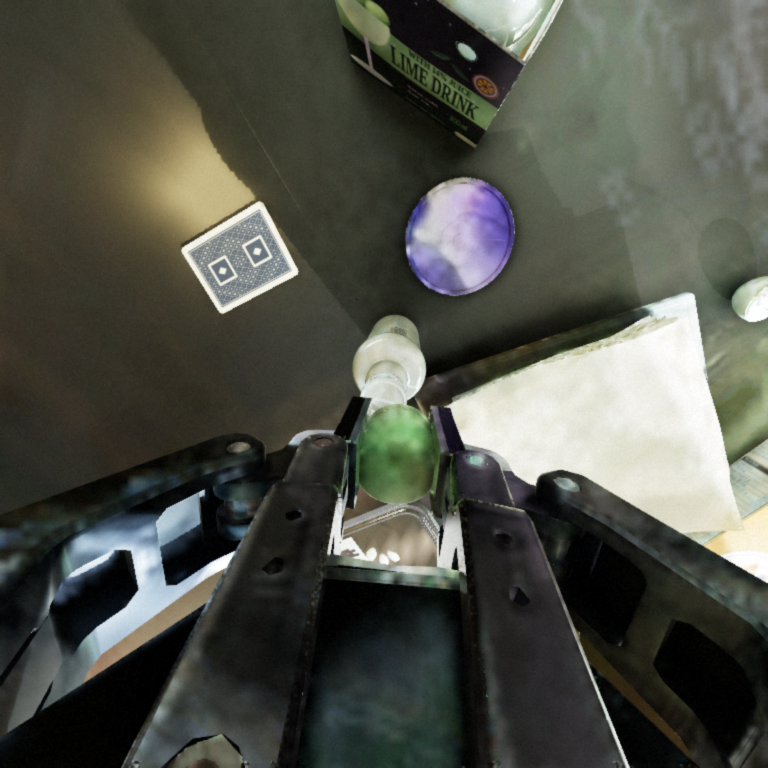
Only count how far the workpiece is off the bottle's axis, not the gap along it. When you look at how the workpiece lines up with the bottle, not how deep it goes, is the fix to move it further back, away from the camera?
Yes

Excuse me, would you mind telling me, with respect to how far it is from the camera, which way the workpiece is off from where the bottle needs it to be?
Too near the camera

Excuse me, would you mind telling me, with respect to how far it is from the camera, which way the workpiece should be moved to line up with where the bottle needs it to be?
Farther from the camera

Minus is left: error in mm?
8 mm

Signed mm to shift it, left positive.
8 mm

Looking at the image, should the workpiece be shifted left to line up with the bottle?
Yes

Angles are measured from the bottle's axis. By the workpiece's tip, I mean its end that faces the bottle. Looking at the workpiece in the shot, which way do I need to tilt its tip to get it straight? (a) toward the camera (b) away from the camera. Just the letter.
b
